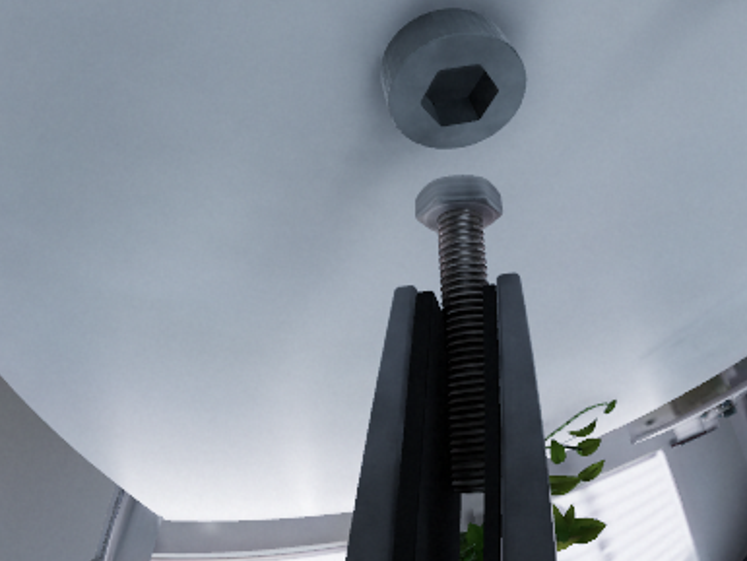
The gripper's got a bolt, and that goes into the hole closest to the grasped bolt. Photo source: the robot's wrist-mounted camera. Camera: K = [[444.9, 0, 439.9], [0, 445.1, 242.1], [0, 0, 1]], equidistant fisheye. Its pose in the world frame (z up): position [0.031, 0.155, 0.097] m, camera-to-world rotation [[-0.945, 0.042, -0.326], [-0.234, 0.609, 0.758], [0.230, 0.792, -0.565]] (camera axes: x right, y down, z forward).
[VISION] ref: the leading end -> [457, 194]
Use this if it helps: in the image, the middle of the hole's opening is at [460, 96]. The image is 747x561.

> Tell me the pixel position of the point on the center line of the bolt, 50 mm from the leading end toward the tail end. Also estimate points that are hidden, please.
[473, 437]
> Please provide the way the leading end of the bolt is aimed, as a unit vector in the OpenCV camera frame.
[-0.05, -0.92, 0.39]
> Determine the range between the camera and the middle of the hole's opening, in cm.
10.7 cm
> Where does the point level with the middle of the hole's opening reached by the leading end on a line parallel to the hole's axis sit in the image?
[434, 129]
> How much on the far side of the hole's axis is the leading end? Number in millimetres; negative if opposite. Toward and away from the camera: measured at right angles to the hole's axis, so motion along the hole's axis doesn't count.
7
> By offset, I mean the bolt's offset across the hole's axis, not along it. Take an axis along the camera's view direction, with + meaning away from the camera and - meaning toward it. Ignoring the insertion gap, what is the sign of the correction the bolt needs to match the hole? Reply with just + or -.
-
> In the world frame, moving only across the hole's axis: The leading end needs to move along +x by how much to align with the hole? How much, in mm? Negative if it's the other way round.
-4
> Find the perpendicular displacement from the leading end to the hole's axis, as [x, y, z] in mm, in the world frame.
[-3.9, -10.2, 0.0]
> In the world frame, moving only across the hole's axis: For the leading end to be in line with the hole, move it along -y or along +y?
-y
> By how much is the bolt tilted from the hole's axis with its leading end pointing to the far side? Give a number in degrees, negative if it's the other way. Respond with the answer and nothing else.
-8.7
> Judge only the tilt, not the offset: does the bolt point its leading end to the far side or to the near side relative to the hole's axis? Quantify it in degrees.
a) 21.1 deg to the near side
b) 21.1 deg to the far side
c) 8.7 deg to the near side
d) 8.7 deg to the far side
c
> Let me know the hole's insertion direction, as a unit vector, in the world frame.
[0.00, 0.00, -1.00]
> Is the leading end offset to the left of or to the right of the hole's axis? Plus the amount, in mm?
Left, 9 mm
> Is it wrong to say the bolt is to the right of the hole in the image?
Yes
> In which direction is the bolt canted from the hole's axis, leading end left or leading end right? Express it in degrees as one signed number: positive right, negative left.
13.6
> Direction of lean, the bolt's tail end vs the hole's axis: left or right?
Left
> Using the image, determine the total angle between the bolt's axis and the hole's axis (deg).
16.1 deg
